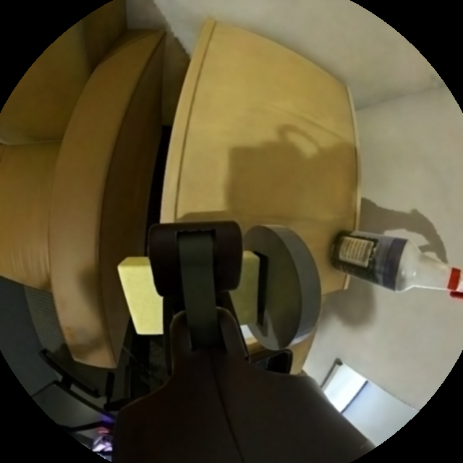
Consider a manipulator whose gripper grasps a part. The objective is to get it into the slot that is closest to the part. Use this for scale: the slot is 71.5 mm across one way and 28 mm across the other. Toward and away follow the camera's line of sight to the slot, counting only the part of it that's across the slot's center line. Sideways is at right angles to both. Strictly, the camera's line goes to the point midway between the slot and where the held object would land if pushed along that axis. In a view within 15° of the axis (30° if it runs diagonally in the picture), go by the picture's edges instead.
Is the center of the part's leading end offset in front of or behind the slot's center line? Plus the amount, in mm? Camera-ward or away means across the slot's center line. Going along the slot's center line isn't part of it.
3 mm in front
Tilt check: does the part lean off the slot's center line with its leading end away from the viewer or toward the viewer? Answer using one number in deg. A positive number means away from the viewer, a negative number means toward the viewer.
-6
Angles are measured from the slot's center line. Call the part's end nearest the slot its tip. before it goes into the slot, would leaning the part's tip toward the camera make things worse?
yes
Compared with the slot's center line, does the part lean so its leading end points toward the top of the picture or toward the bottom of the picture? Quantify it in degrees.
1° down
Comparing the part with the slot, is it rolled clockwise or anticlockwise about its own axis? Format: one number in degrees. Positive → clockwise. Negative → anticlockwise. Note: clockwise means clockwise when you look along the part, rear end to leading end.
1
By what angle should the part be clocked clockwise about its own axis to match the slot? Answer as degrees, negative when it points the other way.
-1
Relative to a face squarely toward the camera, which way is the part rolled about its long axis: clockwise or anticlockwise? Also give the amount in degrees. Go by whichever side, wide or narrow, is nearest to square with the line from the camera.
29° clockwise
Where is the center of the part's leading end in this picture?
[254, 287]
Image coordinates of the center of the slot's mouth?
[258, 289]
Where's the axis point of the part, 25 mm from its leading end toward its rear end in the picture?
[228, 291]
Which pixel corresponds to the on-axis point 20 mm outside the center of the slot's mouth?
[238, 293]
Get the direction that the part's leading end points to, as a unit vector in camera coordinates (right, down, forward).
[0.97, -0.05, 0.25]
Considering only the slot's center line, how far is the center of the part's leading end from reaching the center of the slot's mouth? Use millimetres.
5 mm
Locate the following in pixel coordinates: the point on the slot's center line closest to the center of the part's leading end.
[253, 290]
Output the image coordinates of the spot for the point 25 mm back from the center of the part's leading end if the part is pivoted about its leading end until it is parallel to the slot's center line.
[229, 292]
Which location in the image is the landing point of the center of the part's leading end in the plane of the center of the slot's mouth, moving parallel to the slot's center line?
[259, 287]
